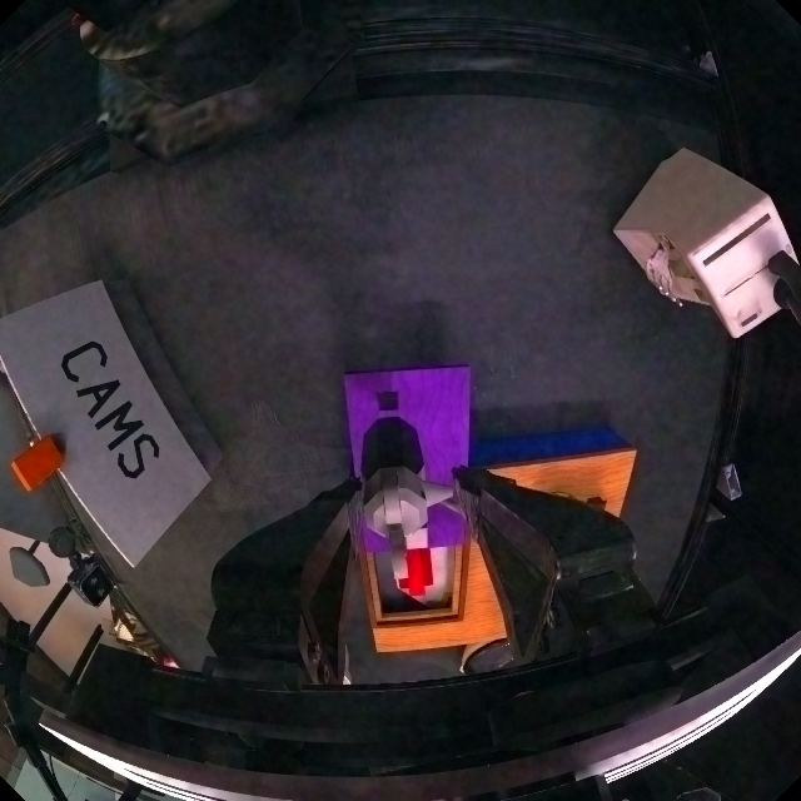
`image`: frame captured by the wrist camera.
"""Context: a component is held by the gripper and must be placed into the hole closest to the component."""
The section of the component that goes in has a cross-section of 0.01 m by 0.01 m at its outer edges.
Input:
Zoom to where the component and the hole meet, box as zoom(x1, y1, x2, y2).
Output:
zoom(330, 350, 460, 480)
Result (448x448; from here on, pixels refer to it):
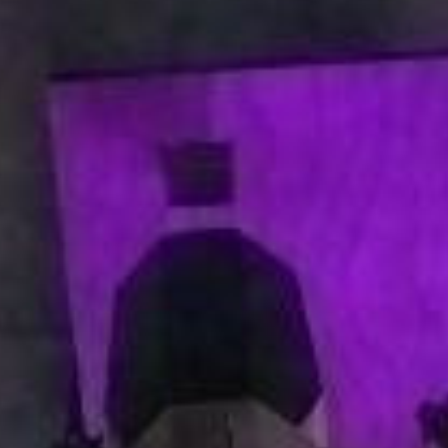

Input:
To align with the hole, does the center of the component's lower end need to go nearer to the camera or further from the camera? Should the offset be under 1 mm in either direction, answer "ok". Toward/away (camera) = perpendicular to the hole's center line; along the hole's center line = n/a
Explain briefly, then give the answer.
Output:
Leading end at (204, 248), hole at (200, 174)
Gap along the axis ≈ 16.5 mm
Pushed straight in, it lands at (201, 209)
Its miss has a component of 34.2 px further from the camera
Scale that way ≈ 5.45 px/mm
Offset = 34.2 / 5.45 = 6.3 mm
Final answer: nearer

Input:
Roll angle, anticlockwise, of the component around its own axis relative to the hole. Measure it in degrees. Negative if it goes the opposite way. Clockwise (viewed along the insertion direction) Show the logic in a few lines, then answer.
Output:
Across its leading end, its midline runs from (179, 250) to (229, 245)
Matched to the hole, that would run from (179, 250) to (229, 246)
So it's rolled about 2° anticlockwise
Final answer: +2

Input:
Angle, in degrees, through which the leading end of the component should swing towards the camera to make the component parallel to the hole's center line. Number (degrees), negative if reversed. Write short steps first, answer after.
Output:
If it were straight, the component would be seen about 24° from end-on
It's seen about 23° from end-on
Its rear end leans 24 - 23 = 1° nearer to the camera, so its leading end points further from the camera
Final answer: +1
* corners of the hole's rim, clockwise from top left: (163, 144), (232, 140), (236, 204), (168, 208)
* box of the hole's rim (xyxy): [163, 140, 236, 208]
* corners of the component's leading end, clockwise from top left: (176, 227), (227, 222), (231, 268), (181, 273)
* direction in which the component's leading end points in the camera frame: [-0.05, -0.34, 0.94]
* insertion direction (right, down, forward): [-0.06, -0.35, 0.93]
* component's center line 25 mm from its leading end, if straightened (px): (209, 319)
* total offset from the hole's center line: 6.3 mm
